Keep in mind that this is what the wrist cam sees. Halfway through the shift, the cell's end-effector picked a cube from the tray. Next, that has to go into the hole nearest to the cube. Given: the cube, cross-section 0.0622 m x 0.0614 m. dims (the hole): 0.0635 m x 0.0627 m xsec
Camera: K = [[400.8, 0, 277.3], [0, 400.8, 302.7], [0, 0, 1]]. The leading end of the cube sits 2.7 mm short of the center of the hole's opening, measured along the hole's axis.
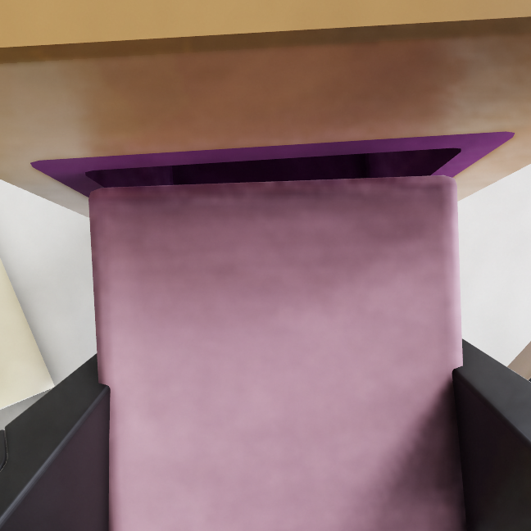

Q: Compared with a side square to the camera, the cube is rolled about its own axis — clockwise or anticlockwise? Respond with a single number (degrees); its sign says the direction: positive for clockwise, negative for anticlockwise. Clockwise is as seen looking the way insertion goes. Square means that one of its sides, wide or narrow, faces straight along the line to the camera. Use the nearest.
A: +1
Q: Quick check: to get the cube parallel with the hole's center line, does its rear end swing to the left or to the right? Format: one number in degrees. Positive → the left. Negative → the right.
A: -1
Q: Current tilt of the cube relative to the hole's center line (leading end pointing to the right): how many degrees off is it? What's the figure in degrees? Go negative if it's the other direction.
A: +1
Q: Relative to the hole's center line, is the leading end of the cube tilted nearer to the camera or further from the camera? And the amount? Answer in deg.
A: nearer, 1°
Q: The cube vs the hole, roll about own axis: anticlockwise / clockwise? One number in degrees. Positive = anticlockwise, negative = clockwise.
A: -1
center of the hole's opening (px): [273, 204]
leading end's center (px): [272, 215]
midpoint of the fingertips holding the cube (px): [276, 335]
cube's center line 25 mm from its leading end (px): [276, 319]
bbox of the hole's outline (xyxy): [79, 147, 467, 233]
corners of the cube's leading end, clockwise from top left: [84, 185], [459, 171], [367, 230], [174, 238]
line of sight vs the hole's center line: 77°
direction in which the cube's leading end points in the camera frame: [-0.04, -1.00, -0.03]
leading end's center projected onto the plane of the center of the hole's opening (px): [271, 204]
